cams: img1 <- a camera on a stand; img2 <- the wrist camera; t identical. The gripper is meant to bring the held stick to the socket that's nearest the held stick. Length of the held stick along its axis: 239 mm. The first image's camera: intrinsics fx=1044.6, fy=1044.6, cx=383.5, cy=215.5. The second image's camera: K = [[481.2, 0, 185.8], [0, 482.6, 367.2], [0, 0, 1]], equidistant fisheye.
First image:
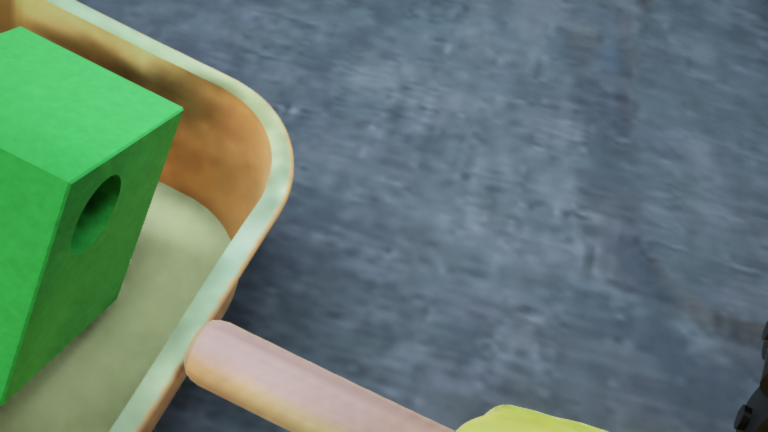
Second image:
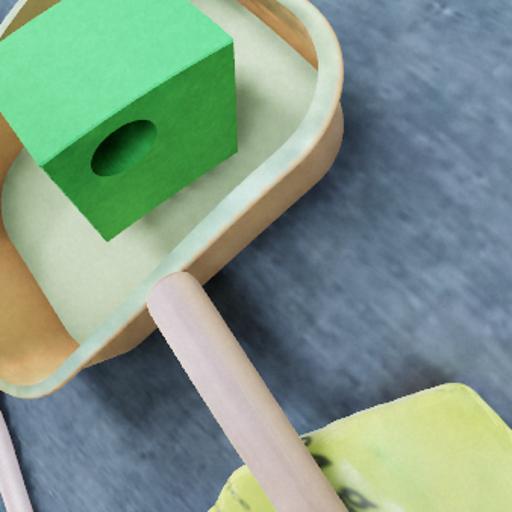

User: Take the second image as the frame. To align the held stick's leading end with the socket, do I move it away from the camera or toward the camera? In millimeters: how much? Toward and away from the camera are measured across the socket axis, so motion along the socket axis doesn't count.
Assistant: toward, 9 mm

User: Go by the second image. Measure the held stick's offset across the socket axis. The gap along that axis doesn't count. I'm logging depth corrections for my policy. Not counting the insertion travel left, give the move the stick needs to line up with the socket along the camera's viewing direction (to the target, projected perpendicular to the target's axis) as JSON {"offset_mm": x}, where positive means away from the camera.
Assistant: {"offset_mm": -9}

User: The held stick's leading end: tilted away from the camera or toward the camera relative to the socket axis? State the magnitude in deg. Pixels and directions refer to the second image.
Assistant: away, 4°

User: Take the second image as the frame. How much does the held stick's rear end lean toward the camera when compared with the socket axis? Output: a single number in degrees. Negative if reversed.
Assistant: +4

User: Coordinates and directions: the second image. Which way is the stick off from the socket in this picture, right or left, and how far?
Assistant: Left, 13 mm

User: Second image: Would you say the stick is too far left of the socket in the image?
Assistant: Yes

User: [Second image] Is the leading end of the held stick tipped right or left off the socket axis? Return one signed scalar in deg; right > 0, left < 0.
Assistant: +2
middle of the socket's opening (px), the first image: (96, 215)
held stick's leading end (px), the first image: (194, 344)
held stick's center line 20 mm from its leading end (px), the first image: (276, 383)
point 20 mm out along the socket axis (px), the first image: (174, 254)
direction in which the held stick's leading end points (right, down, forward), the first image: [-0.91, -0.41, 0.10]
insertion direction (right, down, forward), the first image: [-0.89, -0.45, 0.05]
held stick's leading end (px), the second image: (164, 283)
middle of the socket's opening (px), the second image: (124, 149)
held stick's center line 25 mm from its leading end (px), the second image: (217, 360)
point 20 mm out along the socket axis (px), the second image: (166, 200)
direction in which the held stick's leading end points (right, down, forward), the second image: [-0.54, -0.82, 0.17]
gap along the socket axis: 34 mm
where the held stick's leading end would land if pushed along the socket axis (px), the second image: (96, 191)
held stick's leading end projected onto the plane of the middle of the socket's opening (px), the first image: (56, 273)

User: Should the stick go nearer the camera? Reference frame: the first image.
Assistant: No

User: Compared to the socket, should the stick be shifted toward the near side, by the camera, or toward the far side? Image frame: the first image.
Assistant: Toward the far side, 5 mm.

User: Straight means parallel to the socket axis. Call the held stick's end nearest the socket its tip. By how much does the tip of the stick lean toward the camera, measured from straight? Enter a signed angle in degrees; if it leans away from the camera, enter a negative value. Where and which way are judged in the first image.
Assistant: -3°

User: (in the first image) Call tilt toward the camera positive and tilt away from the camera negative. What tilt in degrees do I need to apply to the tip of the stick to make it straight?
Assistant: +3°
